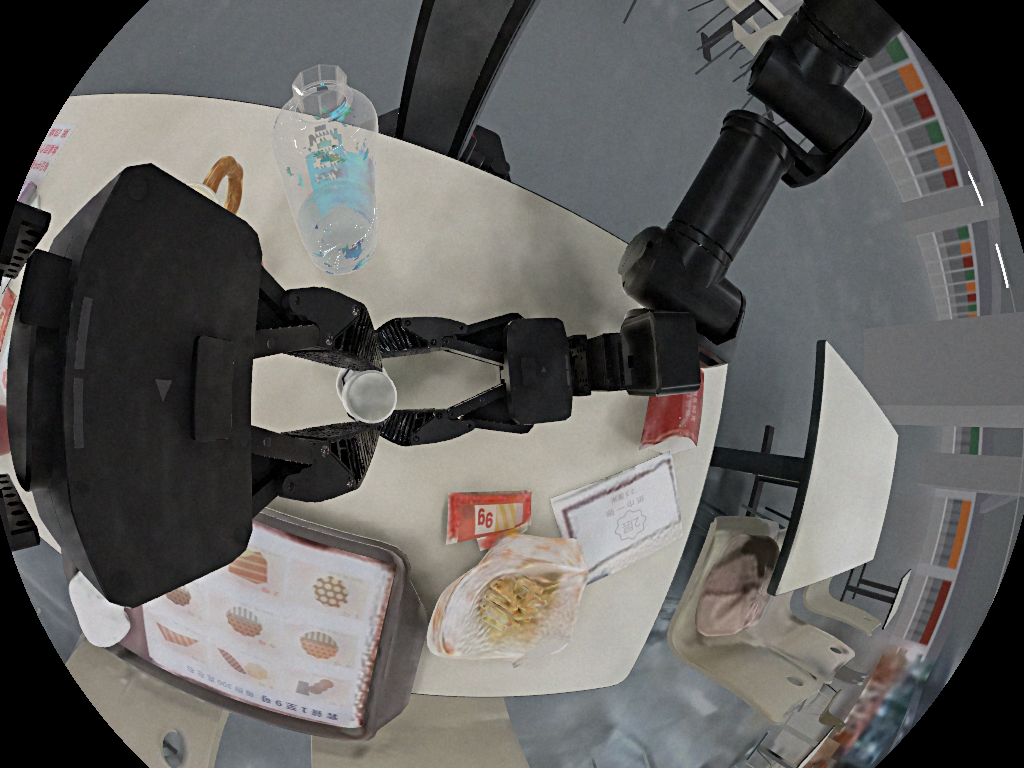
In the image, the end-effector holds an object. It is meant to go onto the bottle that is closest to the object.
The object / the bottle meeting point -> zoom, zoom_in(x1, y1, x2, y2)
zoom_in(300, 340, 420, 460)
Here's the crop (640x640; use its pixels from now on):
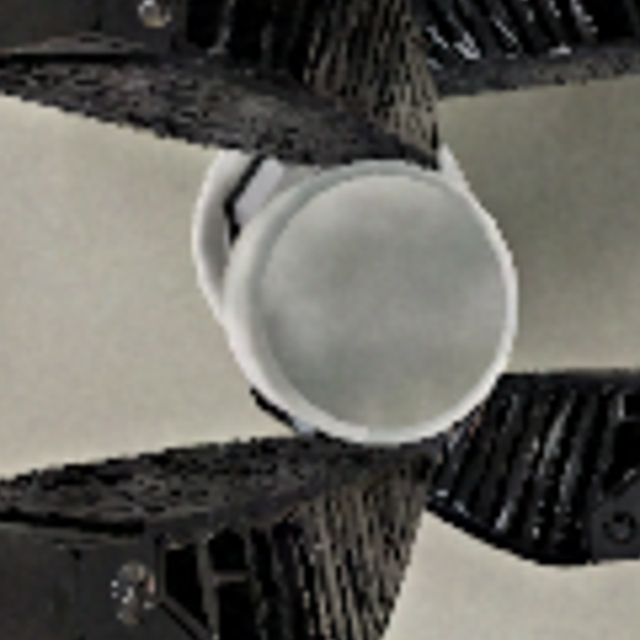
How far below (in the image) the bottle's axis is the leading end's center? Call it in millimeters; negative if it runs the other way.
9.1
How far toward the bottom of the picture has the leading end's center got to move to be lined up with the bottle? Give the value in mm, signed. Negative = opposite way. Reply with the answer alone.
-9.1
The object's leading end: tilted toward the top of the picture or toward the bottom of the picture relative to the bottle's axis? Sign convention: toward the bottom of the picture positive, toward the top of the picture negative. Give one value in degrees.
-0.7
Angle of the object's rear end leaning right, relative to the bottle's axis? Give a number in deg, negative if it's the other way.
11.4
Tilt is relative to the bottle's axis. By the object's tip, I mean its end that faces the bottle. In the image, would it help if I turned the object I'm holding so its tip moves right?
Yes
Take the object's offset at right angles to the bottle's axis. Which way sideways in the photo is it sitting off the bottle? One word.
right
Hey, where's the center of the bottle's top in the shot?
(314, 221)
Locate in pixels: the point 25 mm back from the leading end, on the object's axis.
(383, 302)
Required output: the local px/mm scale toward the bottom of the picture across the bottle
8.7
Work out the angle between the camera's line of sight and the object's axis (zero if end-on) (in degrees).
8.6 degrees
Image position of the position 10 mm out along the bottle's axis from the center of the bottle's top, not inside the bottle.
(308, 216)
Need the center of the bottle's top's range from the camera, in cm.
22.8 cm
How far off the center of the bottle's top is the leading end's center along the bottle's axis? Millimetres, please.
Can't tell exactly when looking along the axis: probably 5 to 29 mm. A side view would settle it.
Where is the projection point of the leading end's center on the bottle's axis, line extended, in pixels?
(305, 214)
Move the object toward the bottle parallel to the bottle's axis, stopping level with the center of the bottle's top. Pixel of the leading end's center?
(350, 301)
